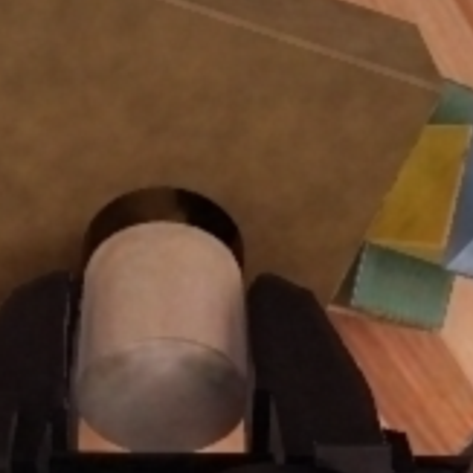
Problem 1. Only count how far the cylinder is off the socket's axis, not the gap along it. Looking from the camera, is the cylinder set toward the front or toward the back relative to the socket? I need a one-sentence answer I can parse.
It is set toward the back.
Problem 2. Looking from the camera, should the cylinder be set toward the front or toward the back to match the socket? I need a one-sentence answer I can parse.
It should be set toward the front.
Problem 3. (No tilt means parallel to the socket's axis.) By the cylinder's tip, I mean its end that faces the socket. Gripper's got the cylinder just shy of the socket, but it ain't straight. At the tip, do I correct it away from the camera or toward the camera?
Away
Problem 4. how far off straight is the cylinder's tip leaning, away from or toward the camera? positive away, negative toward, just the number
-7°
